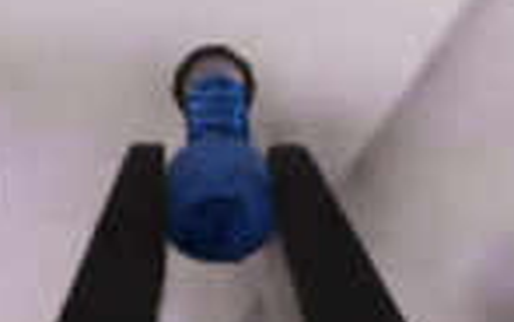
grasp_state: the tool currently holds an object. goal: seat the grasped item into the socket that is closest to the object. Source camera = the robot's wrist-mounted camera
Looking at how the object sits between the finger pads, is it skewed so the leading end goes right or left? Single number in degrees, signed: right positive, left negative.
3
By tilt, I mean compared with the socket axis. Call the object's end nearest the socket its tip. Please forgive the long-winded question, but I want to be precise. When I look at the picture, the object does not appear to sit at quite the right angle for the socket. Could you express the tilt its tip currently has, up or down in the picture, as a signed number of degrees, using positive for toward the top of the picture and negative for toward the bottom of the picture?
+17°
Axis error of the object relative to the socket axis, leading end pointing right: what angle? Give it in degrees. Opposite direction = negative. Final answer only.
-1
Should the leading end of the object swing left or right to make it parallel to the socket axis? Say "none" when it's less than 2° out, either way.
none
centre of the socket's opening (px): (213, 88)
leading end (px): (216, 99)
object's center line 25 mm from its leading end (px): (218, 205)
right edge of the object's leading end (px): (246, 99)
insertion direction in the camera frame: [0.08, -0.26, 0.96]
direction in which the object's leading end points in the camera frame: [0.06, -0.53, 0.85]
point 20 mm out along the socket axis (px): (213, 118)
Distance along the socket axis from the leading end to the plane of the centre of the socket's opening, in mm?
Unclear when looking along the axis: about 0 to 11 mm. A look from the side would settle it.
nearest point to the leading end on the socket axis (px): (213, 98)
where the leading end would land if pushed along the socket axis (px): (216, 88)
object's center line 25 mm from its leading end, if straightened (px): (216, 144)
